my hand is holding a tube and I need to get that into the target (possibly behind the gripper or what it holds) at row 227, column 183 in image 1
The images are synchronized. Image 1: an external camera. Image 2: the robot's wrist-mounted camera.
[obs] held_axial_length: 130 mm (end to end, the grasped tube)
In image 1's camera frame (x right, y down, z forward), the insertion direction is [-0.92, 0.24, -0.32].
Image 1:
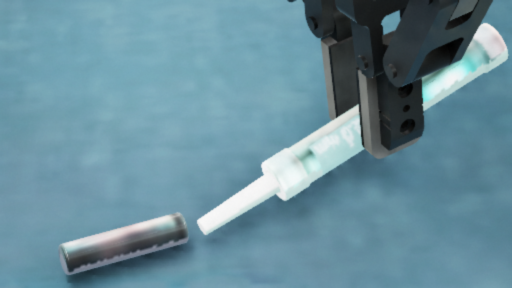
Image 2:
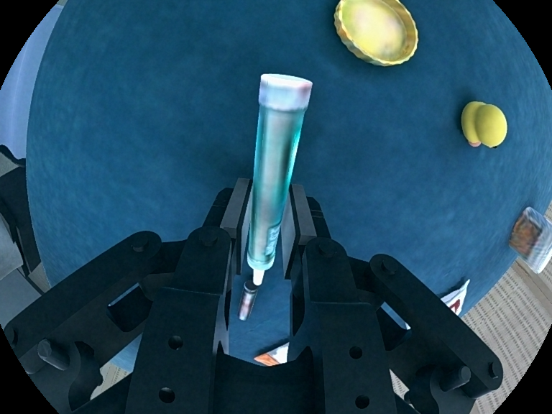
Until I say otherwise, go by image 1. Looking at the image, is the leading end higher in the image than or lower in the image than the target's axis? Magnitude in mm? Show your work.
Leading end at [201, 227], target at [183, 227]
Gap along the axis ≈ 5.5 mm
Pushed straight in, it lands at [186, 231]
Its miss has a component of 5.4 px toward the bottom of the picture
Scale that way ≈ 2.86 px/mm
Offset = 5.4 / 2.86 = 1.9 mm
Answer: 1.9 mm lower
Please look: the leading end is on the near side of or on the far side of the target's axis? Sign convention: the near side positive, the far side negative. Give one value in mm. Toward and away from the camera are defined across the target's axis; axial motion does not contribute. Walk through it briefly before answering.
Image 1: leading end at [201, 227], target at [183, 227]
Image 2: leading end at [257, 281], target at [251, 285]
Let g be the gap along the axis, d the offset away from image 1's camera, and s the offset downward in image 1
s ≈ 1.9 mm
In image 1 it looks 6.1 mm out along the axis: 0.96 g - 0.28 d = 6.1
In image 2 it looks 3.4 mm across the axis (right is positive): -0.86 d + 0.51 s = 3.4
Solving: g = 5.5 mm, d = -2.8 mm
Answer: 2.8
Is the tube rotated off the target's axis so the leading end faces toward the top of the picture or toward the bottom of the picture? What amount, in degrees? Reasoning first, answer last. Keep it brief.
Leading end at [201, 227]
50 mm back along its center line: [317, 154]
If it were straight, that would be at [330, 192]
The difference has a component of 40.2 px toward the top of the picture
At about 2.8 px/mm, that's 40.2 / 2.8 = 14.4 mm
Its tail end leans asin(14.4 / 50) = 17° that way, so its leading end points toward the bottom of the picture
Answer: 17 deg down
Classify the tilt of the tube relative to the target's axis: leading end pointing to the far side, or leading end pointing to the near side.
far side
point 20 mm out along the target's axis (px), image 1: [235, 212]
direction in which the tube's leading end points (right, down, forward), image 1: [-0.82, 0.51, -0.24]
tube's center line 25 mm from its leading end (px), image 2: [259, 264]
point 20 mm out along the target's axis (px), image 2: [256, 266]
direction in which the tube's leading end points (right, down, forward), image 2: [-0.13, 0.72, 0.68]
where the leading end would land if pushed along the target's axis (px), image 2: [256, 286]
